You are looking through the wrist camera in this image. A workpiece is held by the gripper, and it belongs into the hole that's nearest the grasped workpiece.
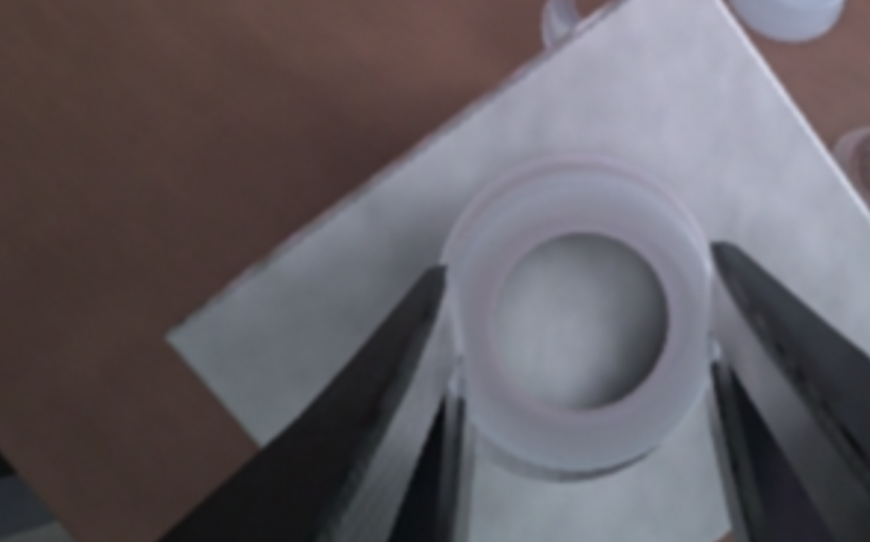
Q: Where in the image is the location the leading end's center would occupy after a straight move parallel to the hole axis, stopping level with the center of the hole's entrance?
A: [575, 278]
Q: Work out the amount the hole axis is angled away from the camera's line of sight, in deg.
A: 27
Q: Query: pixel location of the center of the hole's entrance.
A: [570, 351]
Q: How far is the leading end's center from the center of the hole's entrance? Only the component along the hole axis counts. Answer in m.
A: 0.0049 m
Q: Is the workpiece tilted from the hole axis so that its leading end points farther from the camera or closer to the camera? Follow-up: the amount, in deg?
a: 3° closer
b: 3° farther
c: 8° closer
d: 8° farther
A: d
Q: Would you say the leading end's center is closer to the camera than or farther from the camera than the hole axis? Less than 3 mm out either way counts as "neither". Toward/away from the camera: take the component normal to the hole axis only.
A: Closer
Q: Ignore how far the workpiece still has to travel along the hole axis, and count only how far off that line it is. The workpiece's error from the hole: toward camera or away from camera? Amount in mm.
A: Toward camera, 12.4 mm.
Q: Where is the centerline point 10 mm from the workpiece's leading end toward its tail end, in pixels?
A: [579, 306]
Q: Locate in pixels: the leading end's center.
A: [577, 289]
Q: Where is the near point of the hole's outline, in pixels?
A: [554, 217]
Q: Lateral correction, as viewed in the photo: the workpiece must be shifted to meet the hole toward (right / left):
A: Left
